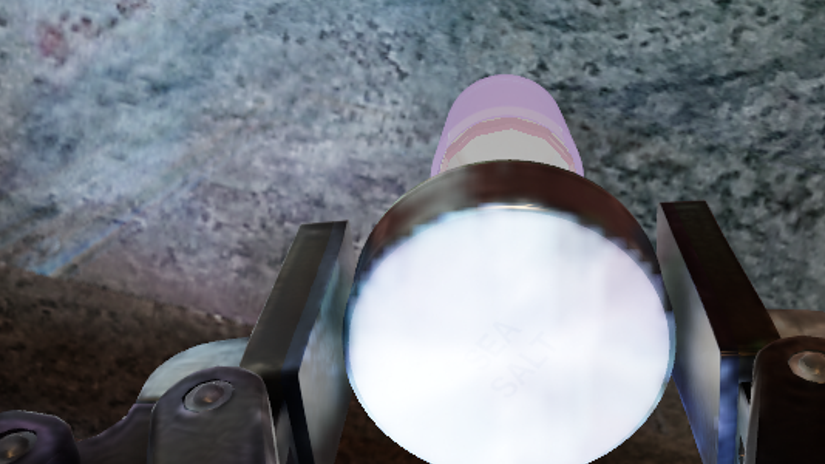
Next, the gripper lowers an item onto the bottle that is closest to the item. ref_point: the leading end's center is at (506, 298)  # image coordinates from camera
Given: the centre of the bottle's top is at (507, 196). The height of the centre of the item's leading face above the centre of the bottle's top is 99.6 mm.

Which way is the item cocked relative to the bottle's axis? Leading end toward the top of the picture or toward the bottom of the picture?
Up

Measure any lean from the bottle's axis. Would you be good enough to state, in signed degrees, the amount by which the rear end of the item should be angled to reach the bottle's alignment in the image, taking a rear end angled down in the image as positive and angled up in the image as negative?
-10°

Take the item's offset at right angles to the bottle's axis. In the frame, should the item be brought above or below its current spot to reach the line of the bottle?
Below

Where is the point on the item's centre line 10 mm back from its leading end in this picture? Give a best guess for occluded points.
(507, 337)

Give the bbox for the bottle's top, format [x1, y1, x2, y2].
[435, 124, 580, 264]

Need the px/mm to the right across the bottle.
3.8

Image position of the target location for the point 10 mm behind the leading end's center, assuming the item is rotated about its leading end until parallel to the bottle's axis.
(507, 326)
